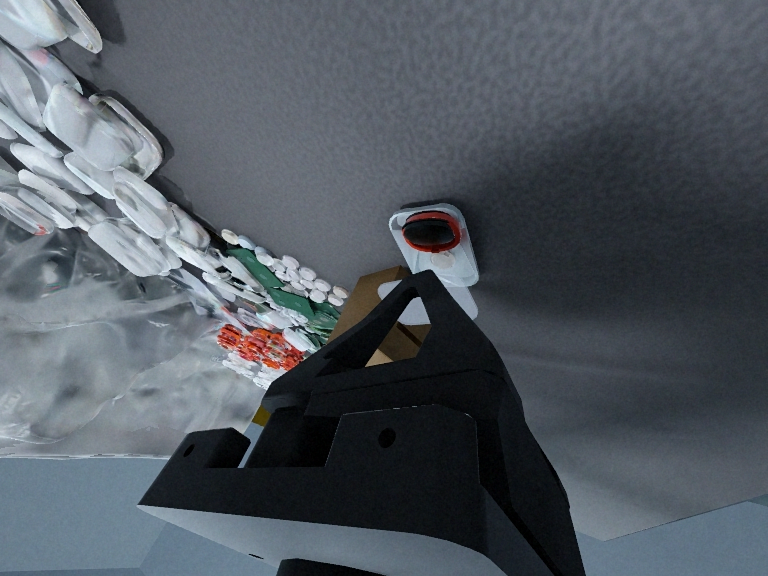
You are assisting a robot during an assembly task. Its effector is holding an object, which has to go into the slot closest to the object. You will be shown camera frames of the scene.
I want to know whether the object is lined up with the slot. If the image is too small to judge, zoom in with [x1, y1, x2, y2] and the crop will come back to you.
[280, 200, 490, 410]
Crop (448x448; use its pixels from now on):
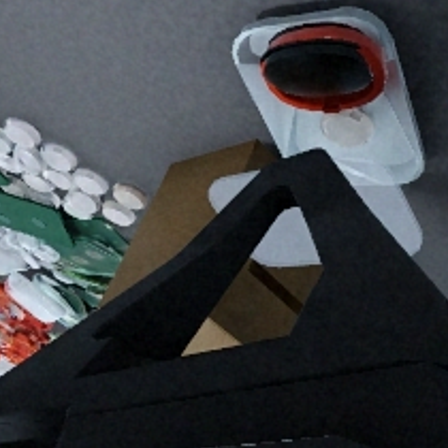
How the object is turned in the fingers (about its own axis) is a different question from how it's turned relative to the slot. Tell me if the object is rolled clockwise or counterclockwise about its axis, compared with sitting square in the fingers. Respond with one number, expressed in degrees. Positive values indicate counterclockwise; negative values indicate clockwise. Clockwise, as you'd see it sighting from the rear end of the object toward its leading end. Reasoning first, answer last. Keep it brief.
Across its leading end, its midline runs from (204, 192) to (253, 259)
Square in the fingers, that would run from (205, 191) to (253, 260)
So it's rolled about 2° counterclockwise
Answer: 2
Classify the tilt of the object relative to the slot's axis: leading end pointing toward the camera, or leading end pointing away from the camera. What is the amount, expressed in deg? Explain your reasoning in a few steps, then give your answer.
If it were straight, the object would be seen about 46° from end-on
It's seen about 53° from end-on
Its rear end leans 53 - 46 = 7° away from the camera, so its leading end points toward the camera
Answer: toward, 7 degrees
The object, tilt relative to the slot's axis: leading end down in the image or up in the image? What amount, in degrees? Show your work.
Leading end at (230, 227)
30 mm back along its center line: (334, 213)
If it were straight, that would be at (325, 211)
The difference has a component of 2.0 px down in the image
At about 4.43 px/mm, that's 2.0 / 4.43 = 0.5 mm
Its rear end leans asin(0.5 / 30) = 1° that way, so its leading end points up in the image
Answer: up, 1 degree
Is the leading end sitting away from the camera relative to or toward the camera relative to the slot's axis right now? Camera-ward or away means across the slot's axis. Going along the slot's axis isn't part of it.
toward
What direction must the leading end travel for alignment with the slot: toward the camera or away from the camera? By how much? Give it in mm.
away, 20.6 mm
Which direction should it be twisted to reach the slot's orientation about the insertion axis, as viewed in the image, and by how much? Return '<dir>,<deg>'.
counterclockwise,7
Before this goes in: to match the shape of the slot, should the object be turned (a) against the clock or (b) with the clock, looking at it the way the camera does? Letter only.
a
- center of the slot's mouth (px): (286, 296)
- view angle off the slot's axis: 51 degrees
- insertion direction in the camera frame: [-0.70, 0.16, 0.69]
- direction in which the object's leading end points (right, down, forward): [-0.79, 0.14, 0.60]
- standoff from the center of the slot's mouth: 1.1 mm
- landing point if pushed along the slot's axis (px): (227, 227)
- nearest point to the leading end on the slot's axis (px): (288, 296)
